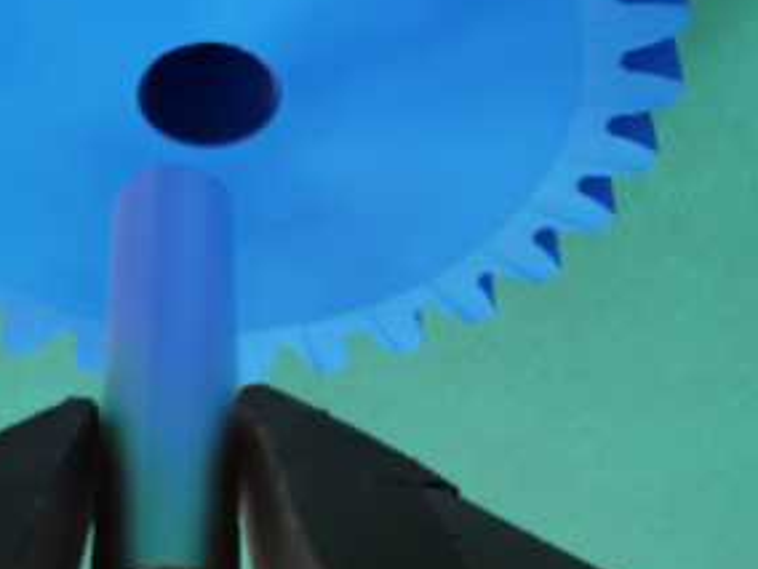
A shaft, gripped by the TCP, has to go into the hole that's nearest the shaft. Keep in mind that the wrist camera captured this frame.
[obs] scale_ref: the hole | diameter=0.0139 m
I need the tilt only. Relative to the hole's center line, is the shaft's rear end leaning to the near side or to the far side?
Near side
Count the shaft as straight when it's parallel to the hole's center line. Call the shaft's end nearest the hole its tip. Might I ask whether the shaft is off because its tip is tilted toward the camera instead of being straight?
No
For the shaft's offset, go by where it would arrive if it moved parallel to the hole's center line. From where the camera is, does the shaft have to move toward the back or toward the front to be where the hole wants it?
front
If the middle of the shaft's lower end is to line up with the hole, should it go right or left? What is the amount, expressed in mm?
Right, 3 mm
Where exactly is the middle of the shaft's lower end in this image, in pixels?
(174, 210)
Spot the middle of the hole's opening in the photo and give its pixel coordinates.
(208, 96)
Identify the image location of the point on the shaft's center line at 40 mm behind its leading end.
(167, 499)
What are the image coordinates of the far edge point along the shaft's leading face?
(174, 257)
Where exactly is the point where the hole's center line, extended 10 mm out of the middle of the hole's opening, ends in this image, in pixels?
(208, 164)
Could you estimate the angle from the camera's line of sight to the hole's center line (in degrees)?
43°
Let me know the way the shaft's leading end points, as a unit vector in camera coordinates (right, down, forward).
[0.04, -0.64, 0.77]
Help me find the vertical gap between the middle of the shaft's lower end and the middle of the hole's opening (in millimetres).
15 mm
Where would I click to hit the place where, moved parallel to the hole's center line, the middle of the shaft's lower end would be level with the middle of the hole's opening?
(176, 108)
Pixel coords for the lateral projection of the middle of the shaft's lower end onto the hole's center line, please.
(208, 198)
